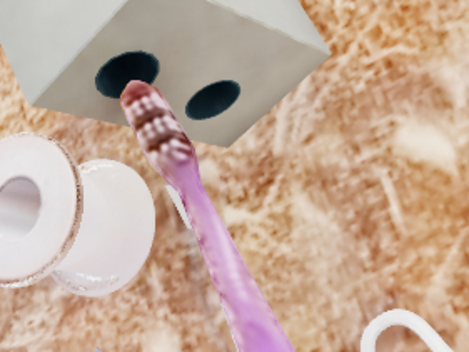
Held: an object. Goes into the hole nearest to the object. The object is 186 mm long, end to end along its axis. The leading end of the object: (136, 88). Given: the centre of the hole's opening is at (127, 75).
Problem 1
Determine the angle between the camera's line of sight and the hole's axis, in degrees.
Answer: 55
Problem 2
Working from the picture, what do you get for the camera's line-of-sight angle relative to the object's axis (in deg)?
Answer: 50
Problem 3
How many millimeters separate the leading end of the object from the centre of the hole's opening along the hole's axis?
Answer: 3.1 mm
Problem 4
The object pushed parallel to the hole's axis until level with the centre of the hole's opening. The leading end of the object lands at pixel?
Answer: (131, 79)
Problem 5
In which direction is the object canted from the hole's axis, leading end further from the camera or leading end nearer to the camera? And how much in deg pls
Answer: 7 degrees further
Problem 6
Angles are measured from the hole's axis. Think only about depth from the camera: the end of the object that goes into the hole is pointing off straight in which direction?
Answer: Away from the camera
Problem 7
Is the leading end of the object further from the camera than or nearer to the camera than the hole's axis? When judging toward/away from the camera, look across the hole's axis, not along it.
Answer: further
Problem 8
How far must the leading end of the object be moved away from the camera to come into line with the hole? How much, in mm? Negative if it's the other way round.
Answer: -2.7
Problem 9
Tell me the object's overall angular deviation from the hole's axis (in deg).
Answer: 7
